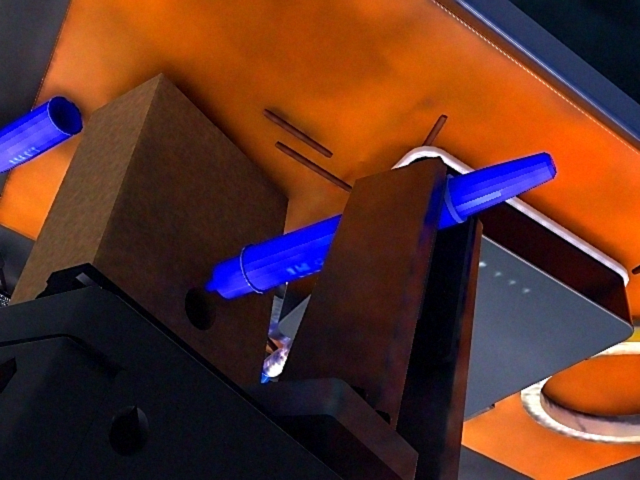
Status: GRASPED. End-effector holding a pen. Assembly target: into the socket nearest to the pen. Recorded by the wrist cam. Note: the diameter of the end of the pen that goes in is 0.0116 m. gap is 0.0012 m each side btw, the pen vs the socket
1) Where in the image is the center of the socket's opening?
(200, 308)

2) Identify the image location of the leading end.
(206, 287)

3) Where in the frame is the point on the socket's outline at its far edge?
(214, 303)

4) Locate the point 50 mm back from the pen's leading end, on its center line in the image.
(339, 240)

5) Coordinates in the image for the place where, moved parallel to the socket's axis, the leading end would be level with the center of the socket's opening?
(201, 289)

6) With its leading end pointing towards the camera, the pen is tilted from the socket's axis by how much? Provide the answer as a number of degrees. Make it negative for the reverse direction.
1

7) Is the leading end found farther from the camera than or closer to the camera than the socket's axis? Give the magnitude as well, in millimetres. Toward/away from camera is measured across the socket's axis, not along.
farther, 3.0 mm

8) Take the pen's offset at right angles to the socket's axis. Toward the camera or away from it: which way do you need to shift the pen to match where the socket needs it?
Toward

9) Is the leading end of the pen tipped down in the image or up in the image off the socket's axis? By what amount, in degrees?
down, 1°

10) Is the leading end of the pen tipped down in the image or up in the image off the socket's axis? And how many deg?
down, 1°
